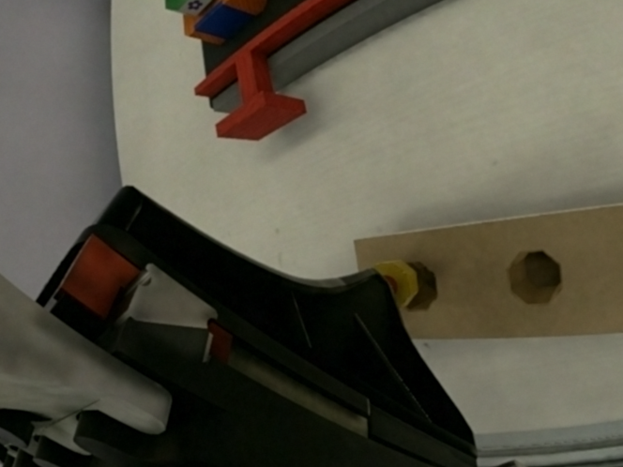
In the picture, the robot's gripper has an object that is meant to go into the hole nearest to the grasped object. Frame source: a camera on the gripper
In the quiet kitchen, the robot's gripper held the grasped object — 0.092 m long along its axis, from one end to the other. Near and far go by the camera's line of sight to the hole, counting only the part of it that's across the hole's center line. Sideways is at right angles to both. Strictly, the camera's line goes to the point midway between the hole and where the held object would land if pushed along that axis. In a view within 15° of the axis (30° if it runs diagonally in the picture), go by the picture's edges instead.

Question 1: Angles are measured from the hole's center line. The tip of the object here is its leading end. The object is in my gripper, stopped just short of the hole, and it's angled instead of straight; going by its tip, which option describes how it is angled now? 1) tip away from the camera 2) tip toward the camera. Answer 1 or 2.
1
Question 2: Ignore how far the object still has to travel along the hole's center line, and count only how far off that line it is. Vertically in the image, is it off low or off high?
High
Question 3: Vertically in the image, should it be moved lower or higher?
Lower
